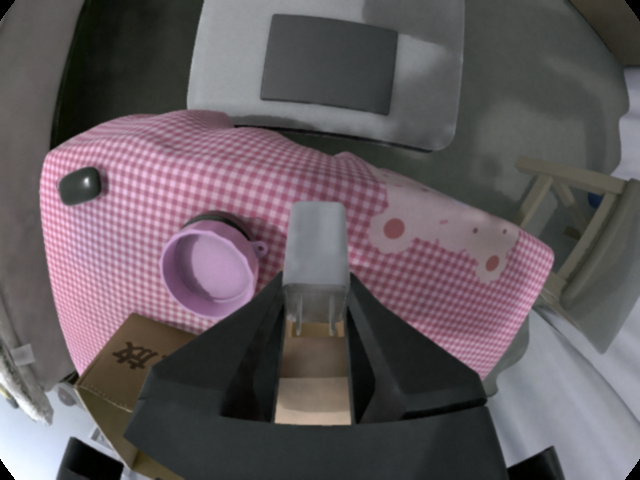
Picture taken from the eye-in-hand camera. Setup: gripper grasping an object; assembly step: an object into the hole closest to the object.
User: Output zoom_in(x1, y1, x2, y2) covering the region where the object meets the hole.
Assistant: zoom_in(240, 150, 430, 340)
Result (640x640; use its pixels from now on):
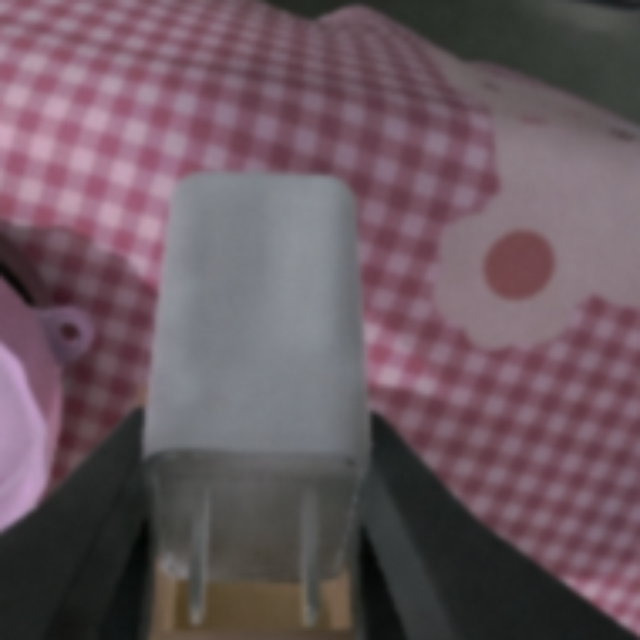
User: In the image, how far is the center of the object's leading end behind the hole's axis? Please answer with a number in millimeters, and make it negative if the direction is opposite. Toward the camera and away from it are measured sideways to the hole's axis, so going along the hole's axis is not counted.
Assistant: 0
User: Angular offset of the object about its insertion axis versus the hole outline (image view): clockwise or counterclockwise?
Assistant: clockwise
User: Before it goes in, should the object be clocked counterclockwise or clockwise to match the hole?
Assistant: counterclockwise
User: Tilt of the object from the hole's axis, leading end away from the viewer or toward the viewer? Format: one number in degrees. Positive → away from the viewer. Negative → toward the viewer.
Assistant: 30
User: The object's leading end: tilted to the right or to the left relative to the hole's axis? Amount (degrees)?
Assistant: left, 1°
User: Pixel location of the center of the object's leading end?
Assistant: (255, 453)
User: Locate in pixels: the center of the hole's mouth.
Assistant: (253, 537)
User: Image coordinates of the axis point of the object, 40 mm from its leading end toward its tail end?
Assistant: (260, 293)
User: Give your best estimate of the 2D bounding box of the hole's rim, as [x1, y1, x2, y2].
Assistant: [157, 463, 358, 630]
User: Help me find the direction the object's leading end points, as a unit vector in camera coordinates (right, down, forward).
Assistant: [-0.03, 0.62, 0.78]
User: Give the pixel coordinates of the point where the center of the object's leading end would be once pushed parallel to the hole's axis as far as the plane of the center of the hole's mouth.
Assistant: (254, 536)
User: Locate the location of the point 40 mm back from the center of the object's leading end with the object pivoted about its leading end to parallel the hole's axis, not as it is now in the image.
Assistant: (257, 206)
